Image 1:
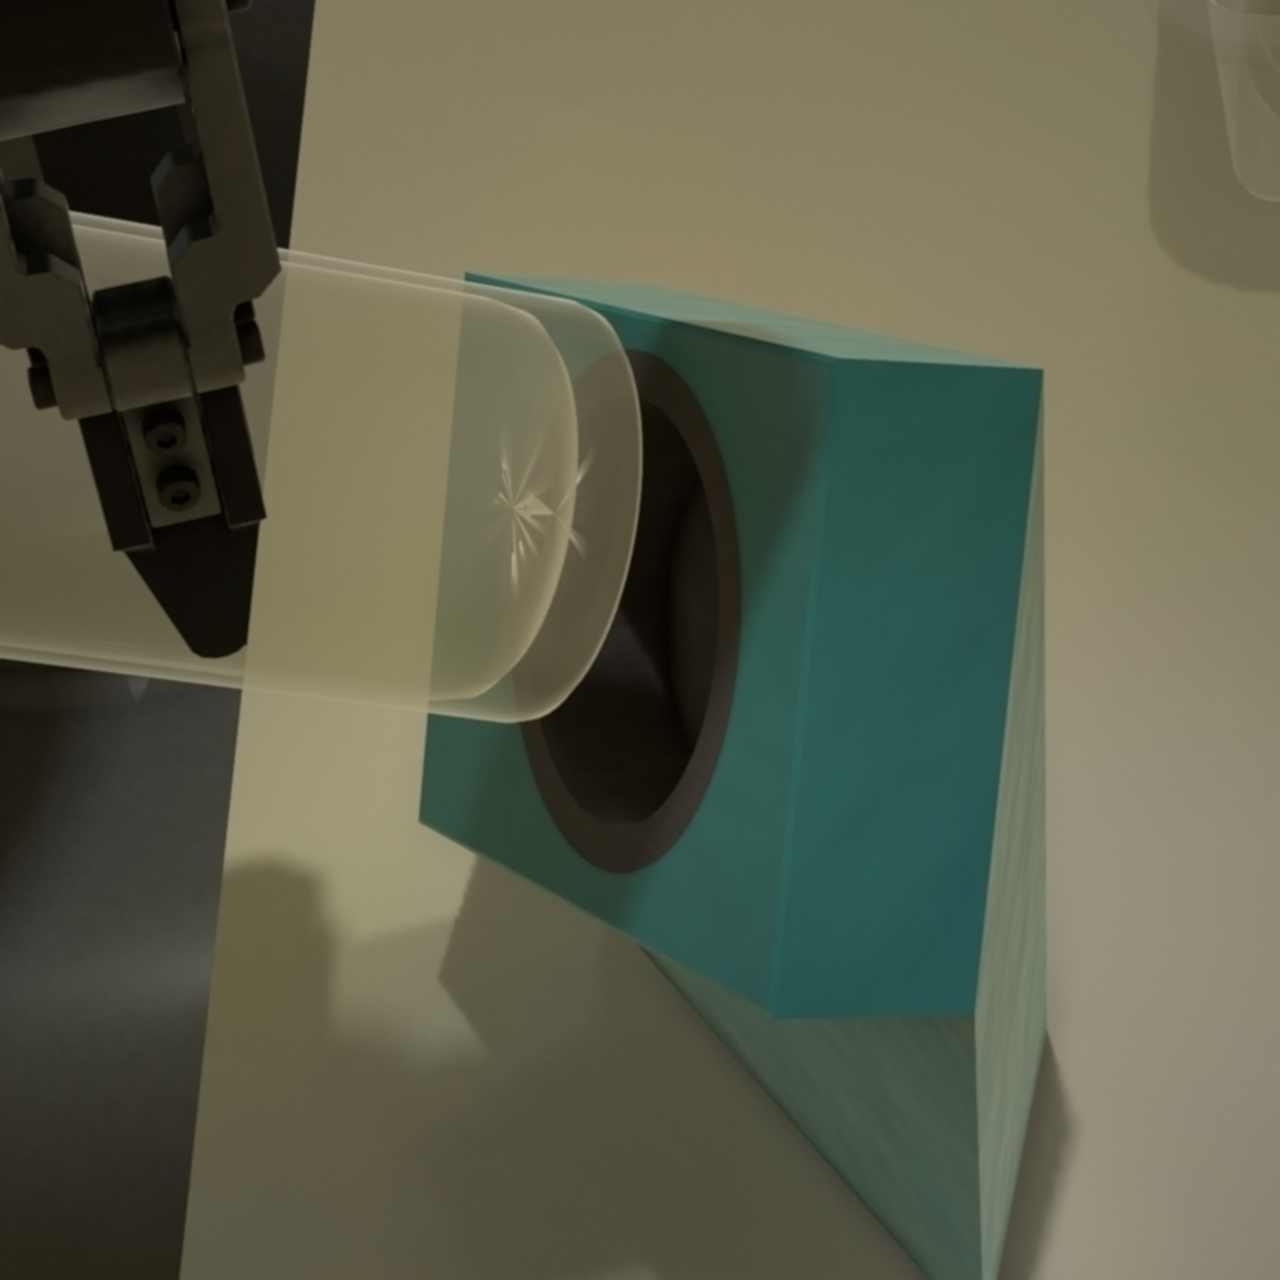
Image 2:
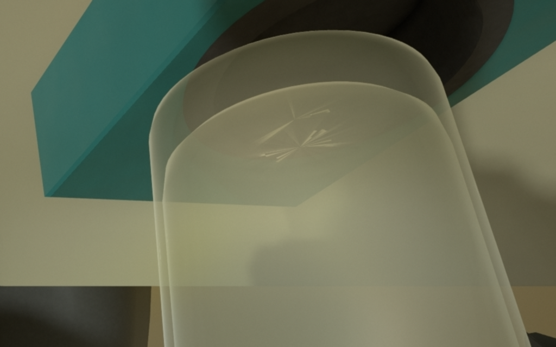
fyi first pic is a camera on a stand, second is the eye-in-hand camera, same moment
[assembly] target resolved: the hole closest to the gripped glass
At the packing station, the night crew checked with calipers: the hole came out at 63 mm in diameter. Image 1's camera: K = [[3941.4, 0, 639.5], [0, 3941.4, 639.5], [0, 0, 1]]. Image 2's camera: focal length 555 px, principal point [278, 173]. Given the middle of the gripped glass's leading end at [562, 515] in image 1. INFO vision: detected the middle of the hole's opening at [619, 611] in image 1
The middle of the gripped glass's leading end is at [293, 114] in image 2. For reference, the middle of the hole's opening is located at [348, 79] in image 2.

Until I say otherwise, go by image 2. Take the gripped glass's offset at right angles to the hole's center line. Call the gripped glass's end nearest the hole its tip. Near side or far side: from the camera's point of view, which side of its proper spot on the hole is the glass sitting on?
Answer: Near side
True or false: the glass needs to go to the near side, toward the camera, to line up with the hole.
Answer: False
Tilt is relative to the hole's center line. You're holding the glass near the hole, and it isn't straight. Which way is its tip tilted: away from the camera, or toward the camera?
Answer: away
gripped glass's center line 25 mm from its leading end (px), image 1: [404, 491]
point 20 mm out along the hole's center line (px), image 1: [494, 608]
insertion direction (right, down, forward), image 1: [0.90, 0.02, 0.44]
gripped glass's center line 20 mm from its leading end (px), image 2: [310, 198]
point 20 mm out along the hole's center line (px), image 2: [377, 155]
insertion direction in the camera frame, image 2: [-0.27, -0.89, 0.38]
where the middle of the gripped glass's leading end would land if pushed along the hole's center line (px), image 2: [285, 89]
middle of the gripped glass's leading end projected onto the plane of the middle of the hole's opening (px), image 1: [602, 516]
